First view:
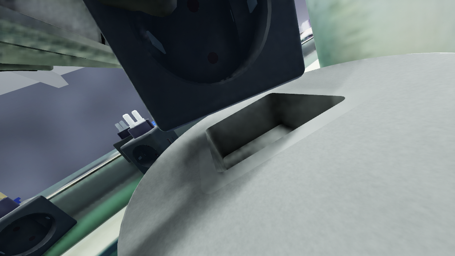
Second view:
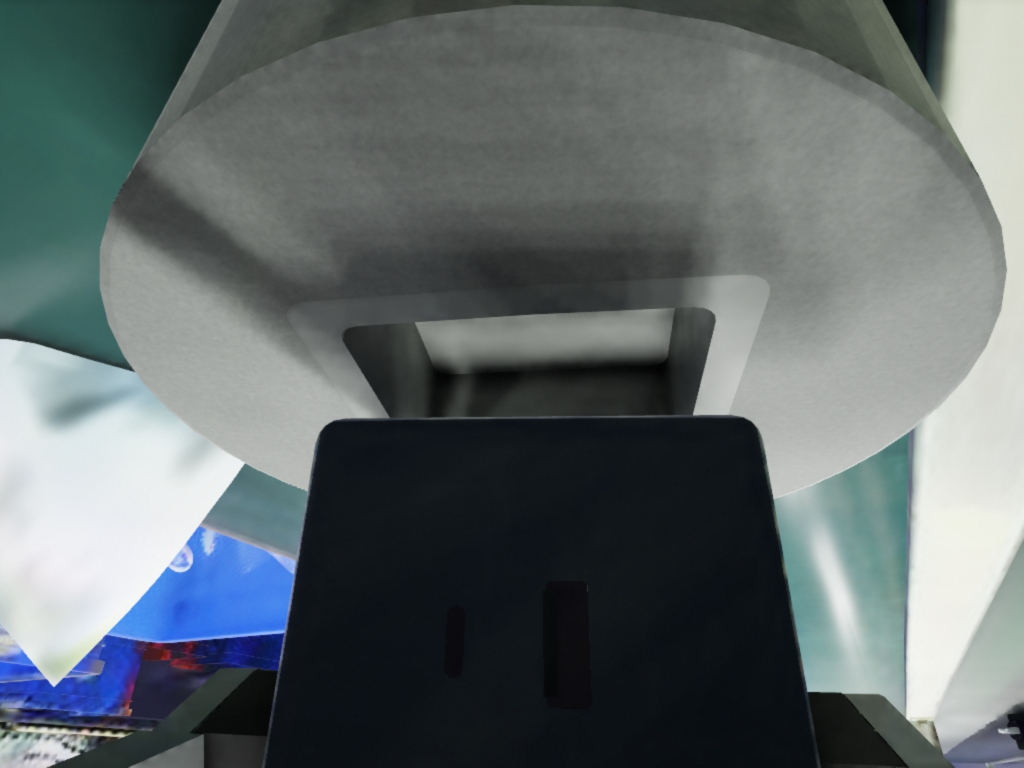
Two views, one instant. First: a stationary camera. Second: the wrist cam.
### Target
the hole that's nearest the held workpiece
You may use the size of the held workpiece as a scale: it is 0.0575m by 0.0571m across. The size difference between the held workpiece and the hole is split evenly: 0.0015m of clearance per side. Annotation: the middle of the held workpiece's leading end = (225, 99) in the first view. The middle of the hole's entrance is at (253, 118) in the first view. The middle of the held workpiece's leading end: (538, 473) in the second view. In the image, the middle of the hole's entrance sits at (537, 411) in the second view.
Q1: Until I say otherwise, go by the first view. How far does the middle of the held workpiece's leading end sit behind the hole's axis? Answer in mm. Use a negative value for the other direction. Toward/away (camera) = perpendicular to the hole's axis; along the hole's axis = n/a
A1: -1
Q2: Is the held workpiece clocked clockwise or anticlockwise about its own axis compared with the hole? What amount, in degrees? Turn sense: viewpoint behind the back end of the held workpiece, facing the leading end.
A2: clockwise, 4 degrees
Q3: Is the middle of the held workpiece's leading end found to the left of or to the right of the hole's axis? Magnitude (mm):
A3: left, 10 mm
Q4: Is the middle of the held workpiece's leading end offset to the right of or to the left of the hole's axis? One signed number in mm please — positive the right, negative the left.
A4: -10
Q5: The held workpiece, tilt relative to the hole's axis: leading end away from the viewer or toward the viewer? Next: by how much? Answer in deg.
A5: toward, 1 degree
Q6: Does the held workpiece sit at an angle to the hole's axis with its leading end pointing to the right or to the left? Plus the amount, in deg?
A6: left, 6 degrees
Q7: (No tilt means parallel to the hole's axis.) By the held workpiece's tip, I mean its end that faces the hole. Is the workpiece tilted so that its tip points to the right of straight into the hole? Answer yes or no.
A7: no
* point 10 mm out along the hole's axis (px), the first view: (247, 103)
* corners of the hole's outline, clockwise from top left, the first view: (204, 129), (270, 92), (350, 96), (216, 176)
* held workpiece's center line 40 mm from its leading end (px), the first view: (193, 15)
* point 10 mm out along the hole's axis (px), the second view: (537, 457)
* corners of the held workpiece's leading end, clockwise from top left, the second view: (325, 409), (751, 405), (673, 513), (410, 514)
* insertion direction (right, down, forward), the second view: [0.03, -0.85, 0.53]
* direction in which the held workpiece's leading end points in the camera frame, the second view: [0.01, -0.90, 0.44]
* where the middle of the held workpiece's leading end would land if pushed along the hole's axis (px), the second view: (539, 385)
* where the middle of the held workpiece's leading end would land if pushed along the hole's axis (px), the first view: (239, 126)
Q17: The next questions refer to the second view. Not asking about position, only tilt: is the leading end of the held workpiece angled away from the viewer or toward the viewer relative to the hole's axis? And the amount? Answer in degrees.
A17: toward, 6 degrees
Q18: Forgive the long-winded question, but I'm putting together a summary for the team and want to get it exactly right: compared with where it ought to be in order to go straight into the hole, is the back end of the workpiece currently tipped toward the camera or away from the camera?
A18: Away
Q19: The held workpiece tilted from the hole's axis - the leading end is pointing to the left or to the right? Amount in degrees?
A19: left, 1 degree
